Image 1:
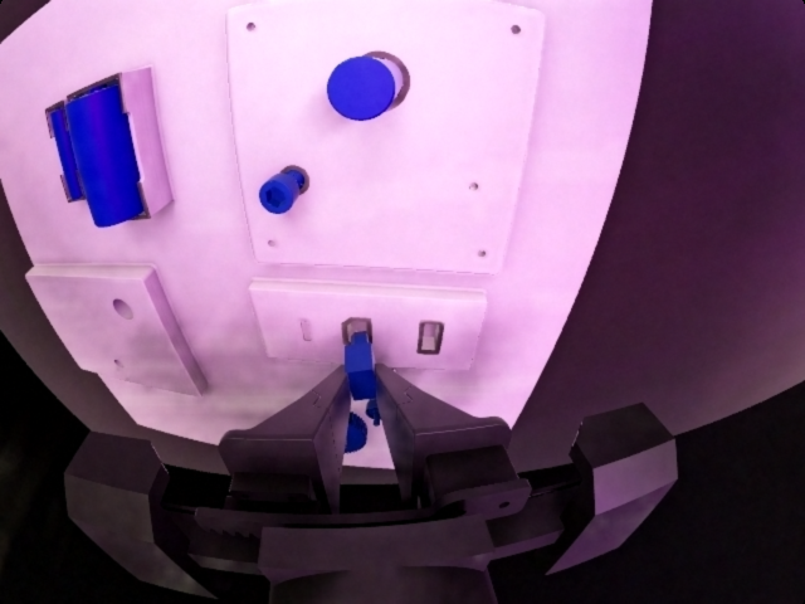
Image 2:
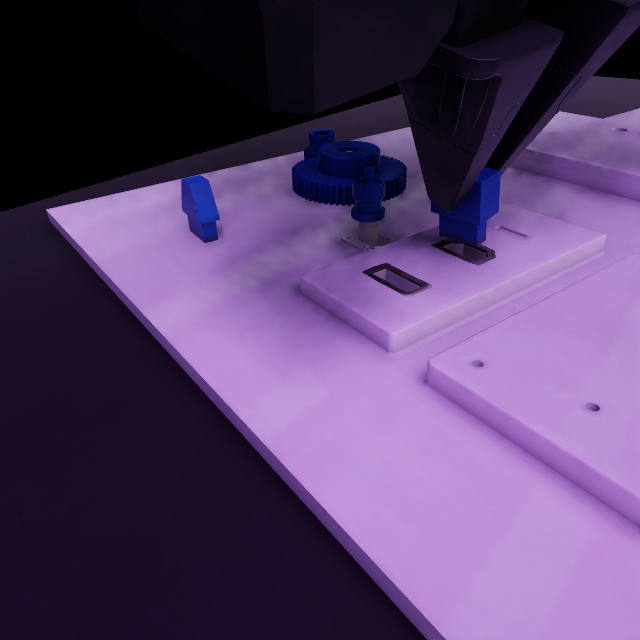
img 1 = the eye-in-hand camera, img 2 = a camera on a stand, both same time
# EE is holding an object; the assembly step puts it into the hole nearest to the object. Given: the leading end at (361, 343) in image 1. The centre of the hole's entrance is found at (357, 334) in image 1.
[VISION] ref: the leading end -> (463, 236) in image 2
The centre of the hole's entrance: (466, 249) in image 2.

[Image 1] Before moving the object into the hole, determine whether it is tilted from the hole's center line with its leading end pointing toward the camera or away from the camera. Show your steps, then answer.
If it were straight, the object would be seen about 47° from end-on
It's seen about 45° from end-on
Its tail end leans 47 - 45 = 2° toward the camera, so its leading end points away from the camera
=> away
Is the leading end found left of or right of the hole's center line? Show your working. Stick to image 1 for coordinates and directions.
Leading end at (361, 343), hole at (357, 334)
Gap along the axis ≈ 6.4 mm
Pushed straight in, it lands at (362, 334)
Its miss has a component of 5.5 px right
Scale that way ≈ 1.97 px/mm
Offset = 5.5 / 1.97 = 2.8 mm
=> right
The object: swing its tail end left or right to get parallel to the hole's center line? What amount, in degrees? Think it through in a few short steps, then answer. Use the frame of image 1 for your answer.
Leading end at (361, 343)
20 mm back along its center line: (362, 375)
If it were straight, that would be at (356, 375)
The difference has a component of 6.3 px right
At about 2.21 px/mm, that's 6.3 / 2.21 = 2.9 mm
Its tail end leans asin(2.9 / 20) = 8° that way, so its leading end points left
=> left, 8 deg
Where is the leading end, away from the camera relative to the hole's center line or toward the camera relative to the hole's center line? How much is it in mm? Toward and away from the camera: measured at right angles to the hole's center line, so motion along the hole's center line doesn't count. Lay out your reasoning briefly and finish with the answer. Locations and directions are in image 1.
Image 1: leading end at (361, 343), hole at (357, 334)
Image 2: leading end at (463, 236), hole at (466, 249)
Let g be the gap along the axis, d the offset away from image 1's camera, and s the offset to the right in image 1
s ≈ 2.8 mm
In image 1 it looks 4.0 mm out along the axis: 0.71 g + 0.7 d - 0.01 s = 4.0
In image 2 it looks -1.6 mm across the axis (right is positive): -0.67 d - 0.74 s = -1.6
Solving: g = 6.4 mm, d = -0.7 mm
=> toward, 0.7 mm
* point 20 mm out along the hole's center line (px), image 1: (351, 364)
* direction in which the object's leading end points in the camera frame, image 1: [-0.12, -0.62, 0.78]
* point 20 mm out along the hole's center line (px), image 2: (472, 199)
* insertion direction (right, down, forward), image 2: [0.03, 0.85, 0.53]
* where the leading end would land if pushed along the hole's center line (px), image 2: (462, 252)
